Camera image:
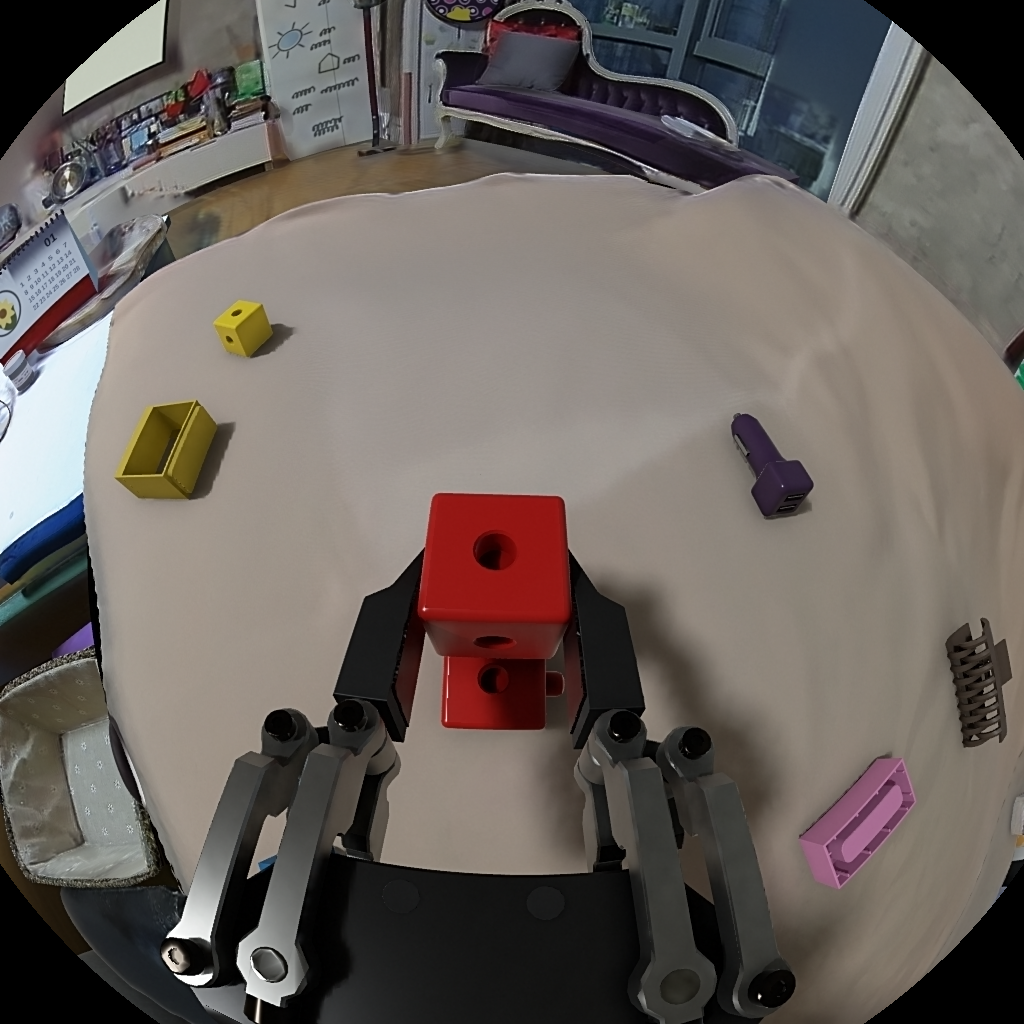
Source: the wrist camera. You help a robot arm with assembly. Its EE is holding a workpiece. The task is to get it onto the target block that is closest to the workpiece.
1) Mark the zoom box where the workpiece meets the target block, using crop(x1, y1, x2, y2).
crop(350, 400, 760, 810)
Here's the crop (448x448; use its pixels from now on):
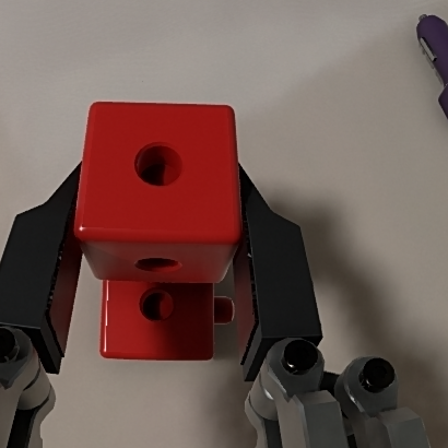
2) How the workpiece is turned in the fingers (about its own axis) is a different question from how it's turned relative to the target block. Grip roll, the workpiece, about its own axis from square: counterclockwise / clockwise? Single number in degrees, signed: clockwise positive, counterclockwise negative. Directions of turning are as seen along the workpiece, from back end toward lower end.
-1
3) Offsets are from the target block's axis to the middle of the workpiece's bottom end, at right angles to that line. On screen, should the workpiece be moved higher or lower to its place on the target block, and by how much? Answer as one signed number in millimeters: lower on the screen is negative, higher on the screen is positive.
-3.1 mm
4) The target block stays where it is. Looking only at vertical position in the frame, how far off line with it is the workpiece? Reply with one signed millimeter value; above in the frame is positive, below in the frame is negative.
+3.1 mm
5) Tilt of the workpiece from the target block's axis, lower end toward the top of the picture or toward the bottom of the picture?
down
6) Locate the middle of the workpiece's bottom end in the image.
(159, 224)
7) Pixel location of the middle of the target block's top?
(159, 249)
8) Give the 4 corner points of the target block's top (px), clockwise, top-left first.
(113, 149), (211, 152), (213, 358), (101, 355)
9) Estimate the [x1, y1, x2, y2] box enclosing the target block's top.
[101, 149, 213, 358]
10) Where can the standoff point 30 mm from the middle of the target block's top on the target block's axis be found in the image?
(159, 222)
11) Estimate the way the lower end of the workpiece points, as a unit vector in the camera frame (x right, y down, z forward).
[-0.03, 0.57, 0.82]
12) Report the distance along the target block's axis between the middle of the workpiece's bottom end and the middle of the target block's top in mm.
Unclear when looking along the axis: roughly 11 to 27 mm. A look from the side would settle it.
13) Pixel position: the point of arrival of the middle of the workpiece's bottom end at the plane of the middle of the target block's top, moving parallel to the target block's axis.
(159, 240)
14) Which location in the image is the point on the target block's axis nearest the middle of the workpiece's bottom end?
(159, 234)
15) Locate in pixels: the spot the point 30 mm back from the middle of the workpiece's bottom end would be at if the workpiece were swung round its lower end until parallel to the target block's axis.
(160, 186)
